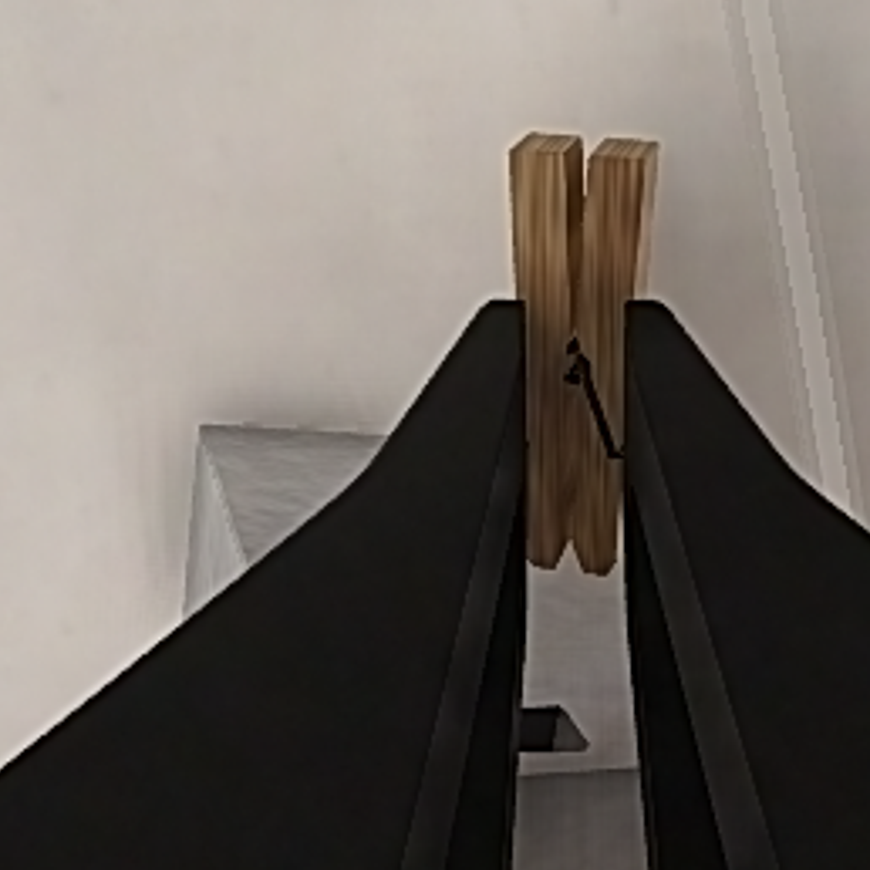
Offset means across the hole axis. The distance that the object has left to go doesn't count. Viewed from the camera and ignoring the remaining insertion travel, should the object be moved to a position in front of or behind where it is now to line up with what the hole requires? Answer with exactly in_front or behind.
in_front
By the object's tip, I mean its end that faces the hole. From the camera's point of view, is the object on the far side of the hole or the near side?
The far side
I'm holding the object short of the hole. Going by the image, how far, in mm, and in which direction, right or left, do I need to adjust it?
1.9 mm, left
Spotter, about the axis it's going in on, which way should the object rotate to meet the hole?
Counterclockwise
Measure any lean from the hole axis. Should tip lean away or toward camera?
toward
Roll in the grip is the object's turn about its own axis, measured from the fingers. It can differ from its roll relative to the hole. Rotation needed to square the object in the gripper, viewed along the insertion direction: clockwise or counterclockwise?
Counterclockwise
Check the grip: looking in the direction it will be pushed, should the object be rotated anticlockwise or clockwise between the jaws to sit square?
It should be rotated anticlockwise between the jaws.
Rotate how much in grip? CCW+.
+13°
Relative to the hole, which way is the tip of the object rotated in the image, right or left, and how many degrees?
Right, 7 degrees
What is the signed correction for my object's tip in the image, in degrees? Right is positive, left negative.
-7°
